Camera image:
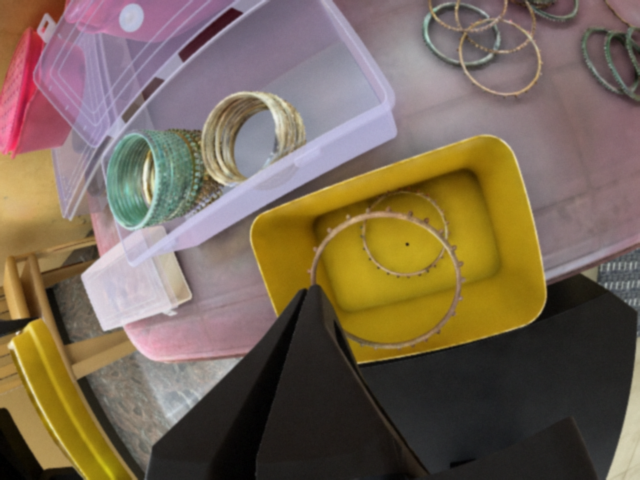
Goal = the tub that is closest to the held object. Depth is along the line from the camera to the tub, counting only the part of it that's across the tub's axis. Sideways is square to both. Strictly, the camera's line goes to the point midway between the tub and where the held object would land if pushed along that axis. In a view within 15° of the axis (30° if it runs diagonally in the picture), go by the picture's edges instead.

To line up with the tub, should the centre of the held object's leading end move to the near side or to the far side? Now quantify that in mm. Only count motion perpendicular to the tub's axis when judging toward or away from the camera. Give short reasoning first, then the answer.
Leading end at (385, 285), tub at (392, 268)
Gap along the axis ≈ 18.8 mm
Pushed straight in, it lands at (391, 272)
Its miss has a component of 3.9 px to the far side
Scale that way ≈ 2.29 px/mm
Offset = 3.9 / 2.29 = 1.7 mm
Answer: Near side, 1.7 mm
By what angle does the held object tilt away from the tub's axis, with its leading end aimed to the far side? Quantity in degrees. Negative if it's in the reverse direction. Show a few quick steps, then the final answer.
If it were straight, the held object would be seen about 19° from end-on
It's seen about 27° from end-on
Its back end leans 27 - 19 = 8° to the far side, so its leading end points to the near side
Answer: -8
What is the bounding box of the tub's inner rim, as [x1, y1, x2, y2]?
[247, 130, 546, 367]
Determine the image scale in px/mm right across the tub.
2.4
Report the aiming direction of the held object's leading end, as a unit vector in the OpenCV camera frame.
[0.28, -0.31, 0.91]
